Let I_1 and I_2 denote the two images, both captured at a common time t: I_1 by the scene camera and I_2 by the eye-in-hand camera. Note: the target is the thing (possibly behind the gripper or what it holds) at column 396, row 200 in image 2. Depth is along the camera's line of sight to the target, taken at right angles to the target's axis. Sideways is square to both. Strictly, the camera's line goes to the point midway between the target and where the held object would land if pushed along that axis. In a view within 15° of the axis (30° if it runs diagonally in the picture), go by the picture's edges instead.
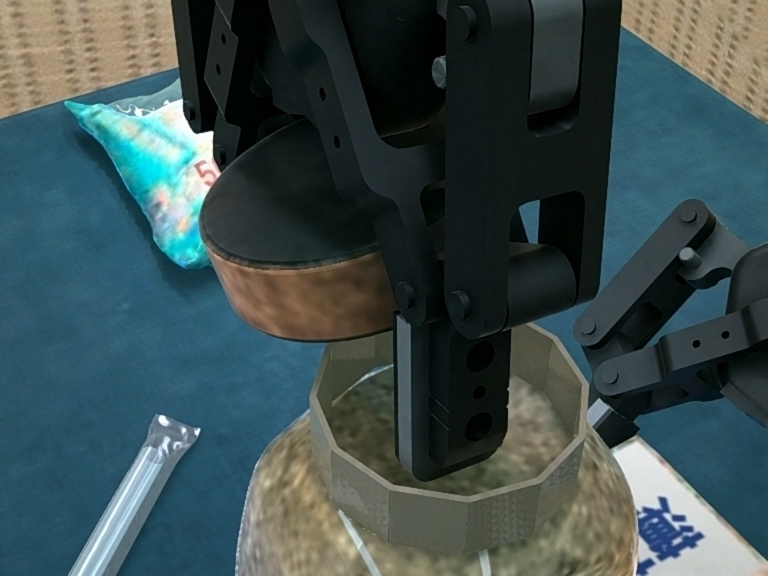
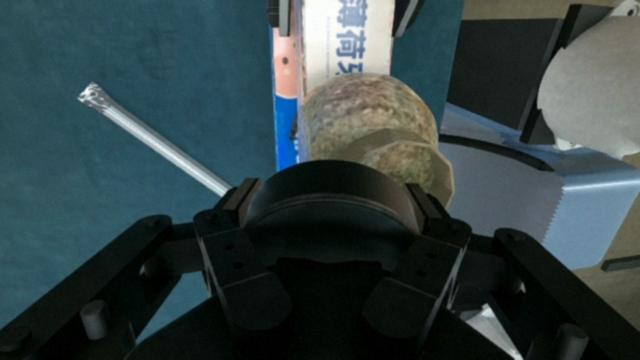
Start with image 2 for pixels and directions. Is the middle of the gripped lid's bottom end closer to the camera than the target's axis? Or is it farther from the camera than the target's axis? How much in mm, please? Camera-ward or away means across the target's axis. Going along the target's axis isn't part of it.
17.1 mm closer

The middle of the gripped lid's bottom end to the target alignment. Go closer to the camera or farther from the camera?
Farther

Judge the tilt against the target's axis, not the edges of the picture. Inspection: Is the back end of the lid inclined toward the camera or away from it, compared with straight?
The back end is inclined 4° away from the camera.

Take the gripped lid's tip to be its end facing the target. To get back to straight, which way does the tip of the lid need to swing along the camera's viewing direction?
Away from the camera

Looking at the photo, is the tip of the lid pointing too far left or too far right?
It's pointing too far right.

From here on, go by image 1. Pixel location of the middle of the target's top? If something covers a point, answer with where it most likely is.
[450, 389]

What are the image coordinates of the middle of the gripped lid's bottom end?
[369, 248]

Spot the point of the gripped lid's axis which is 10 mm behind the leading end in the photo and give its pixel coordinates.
[356, 211]

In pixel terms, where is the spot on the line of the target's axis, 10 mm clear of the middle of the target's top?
[453, 356]

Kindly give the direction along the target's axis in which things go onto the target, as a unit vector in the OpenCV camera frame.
[-0.02, 0.75, 0.66]

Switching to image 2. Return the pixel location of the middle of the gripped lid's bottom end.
[330, 224]

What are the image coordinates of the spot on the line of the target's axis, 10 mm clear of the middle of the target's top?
[405, 211]

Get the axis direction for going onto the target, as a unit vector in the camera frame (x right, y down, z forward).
[-0.19, -0.45, 0.87]

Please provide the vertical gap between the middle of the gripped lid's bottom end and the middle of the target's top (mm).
13.7

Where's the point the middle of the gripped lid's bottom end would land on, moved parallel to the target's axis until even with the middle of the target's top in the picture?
[323, 206]

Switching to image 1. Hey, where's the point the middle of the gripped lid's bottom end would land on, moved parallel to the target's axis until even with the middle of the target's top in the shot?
[368, 295]

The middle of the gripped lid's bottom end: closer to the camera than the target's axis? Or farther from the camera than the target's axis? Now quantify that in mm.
28.8 mm farther

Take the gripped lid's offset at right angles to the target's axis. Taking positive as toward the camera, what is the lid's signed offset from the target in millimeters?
-28.8 mm

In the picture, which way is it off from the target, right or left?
left
